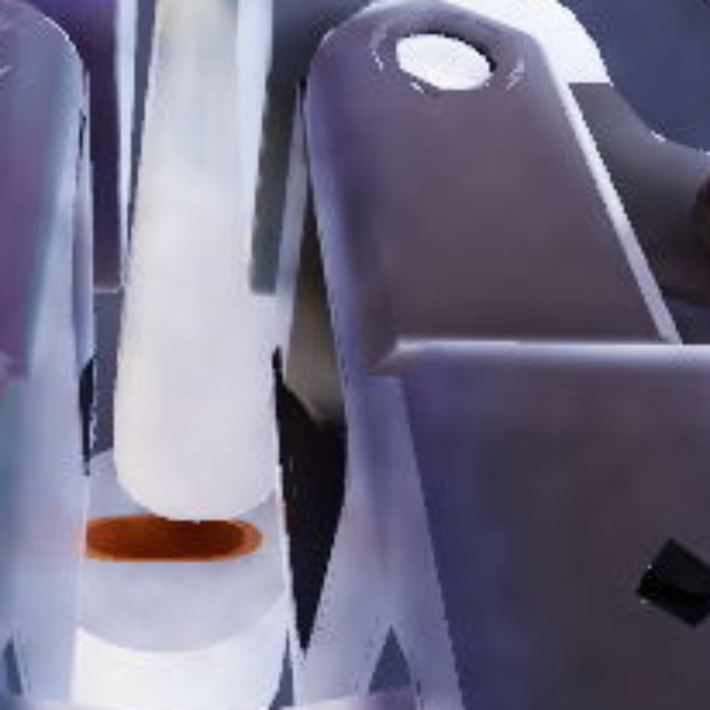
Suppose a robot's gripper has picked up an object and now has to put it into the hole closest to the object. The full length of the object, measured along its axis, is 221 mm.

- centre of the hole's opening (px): (165, 537)
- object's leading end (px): (198, 515)
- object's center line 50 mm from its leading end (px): (213, 201)
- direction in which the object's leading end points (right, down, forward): [-0.03, 0.70, 0.71]
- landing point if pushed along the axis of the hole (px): (196, 568)
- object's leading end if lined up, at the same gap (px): (165, 485)
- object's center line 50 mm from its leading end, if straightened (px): (211, 199)
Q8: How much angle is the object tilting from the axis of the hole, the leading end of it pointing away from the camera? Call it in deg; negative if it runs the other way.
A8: +0.2
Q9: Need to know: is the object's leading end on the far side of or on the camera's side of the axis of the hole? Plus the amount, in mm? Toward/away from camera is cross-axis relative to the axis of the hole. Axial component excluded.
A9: camera's side, 5.0 mm
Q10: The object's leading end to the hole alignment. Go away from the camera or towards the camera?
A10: away
